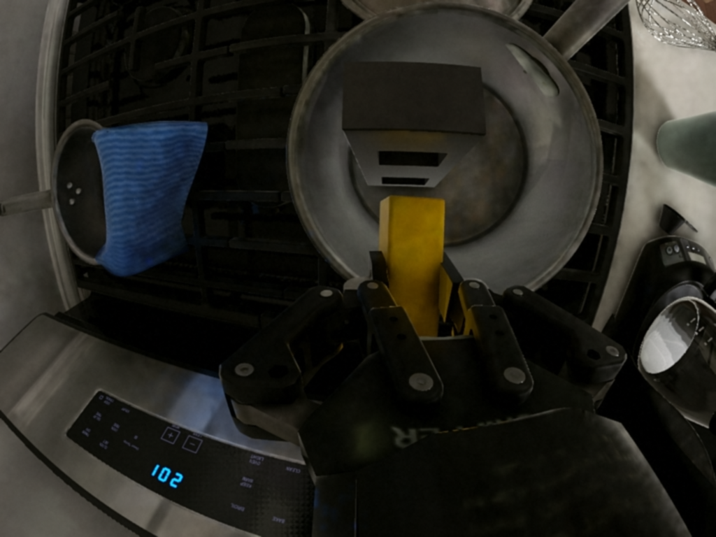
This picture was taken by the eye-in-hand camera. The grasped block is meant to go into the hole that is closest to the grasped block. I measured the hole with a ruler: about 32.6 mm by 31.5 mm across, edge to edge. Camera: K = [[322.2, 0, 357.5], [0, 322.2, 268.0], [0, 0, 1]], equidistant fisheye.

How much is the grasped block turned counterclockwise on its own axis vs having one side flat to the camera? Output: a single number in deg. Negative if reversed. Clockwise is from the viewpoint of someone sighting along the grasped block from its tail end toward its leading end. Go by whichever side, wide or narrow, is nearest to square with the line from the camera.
-15

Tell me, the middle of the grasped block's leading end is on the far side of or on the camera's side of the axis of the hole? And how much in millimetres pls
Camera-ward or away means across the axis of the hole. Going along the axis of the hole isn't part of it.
Hard to tell from this view: probably between 3 mm to the far side and 13 mm to the far side. I'd look again from closer, or from another side.

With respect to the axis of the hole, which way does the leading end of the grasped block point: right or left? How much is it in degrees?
right, 1°

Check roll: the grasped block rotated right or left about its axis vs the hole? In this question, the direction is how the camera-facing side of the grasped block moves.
right

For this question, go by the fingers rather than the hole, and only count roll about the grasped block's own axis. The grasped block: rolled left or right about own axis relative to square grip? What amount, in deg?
right, 4°
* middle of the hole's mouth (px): (410, 159)
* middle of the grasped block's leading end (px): (410, 199)
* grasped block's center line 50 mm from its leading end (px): (407, 295)
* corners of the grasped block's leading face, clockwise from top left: (379, 200), (389, 194), (445, 198), (428, 203)
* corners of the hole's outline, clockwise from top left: (376, 150), (448, 153), (438, 166), (379, 165)
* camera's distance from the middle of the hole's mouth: 16.5 cm
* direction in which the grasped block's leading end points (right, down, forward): [0.03, -0.99, -0.10]
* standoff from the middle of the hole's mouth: 20 mm
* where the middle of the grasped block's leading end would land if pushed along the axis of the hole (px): (411, 162)
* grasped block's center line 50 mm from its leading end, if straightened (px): (408, 295)
